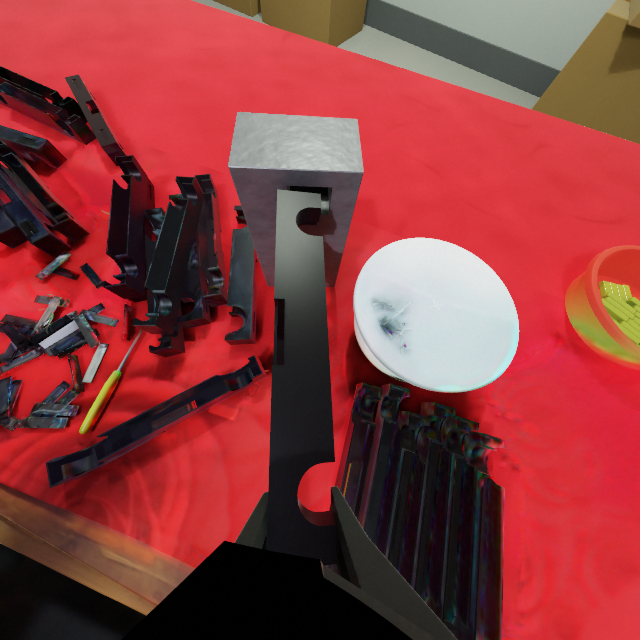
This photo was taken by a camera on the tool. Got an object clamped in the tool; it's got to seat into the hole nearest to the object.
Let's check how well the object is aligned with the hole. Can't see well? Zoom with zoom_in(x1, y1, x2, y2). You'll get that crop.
zoom_in(170, 150, 370, 350)
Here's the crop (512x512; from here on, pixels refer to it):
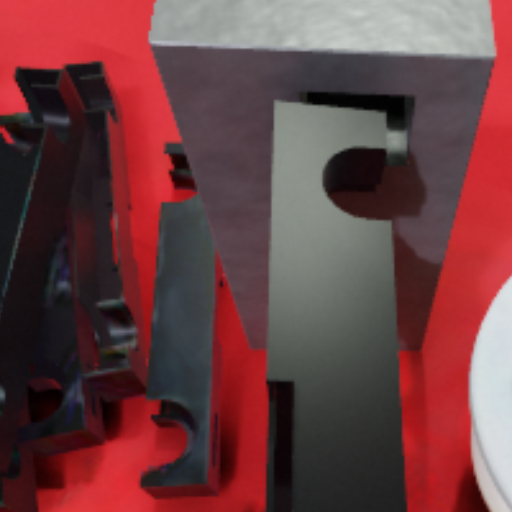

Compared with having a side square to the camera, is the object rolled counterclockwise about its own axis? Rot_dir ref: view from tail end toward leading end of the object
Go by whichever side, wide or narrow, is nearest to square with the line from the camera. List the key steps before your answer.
Across its leading end, its midline runs from [275, 134] to [379, 144]
Square to the camera, that would run from [275, 137] to [380, 141]
So it's rolled about 4° clockwise
Final answer: no

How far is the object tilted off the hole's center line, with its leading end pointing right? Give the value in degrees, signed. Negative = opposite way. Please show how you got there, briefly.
Leading end at [328, 139]
50 mm back along its center line: [330, 296]
If it were straight, that would be at [325, 294]
The difference has a component of 4.6 px right
At about 4.06 px/mm, that's 4.6 / 4.06 = 1.1 mm
Its tail end leans asin(1.1 / 50) = 1° that way, so its leading end points left
Final answer: -1

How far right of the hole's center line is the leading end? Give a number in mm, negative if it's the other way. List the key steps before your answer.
Leading end at [328, 139], hole at [356, 131]
Gap along the axis ≈ 11.4 mm
Pushed straight in, it lands at [328, 109]
Its miss has a component of 28.1 px left
Scale that way ≈ 3.46 px/mm
Offset = 28.1 / 3.46 = 8.1 mm
Final answer: -8.1

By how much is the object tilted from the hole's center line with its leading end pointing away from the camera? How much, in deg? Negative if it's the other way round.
-1

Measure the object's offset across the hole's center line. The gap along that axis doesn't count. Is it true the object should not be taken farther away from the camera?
No
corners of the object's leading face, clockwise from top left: [274, 100], [385, 112], [374, 173], [276, 164]
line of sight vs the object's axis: 44°
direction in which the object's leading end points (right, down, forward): [-0.04, -0.94, 0.33]
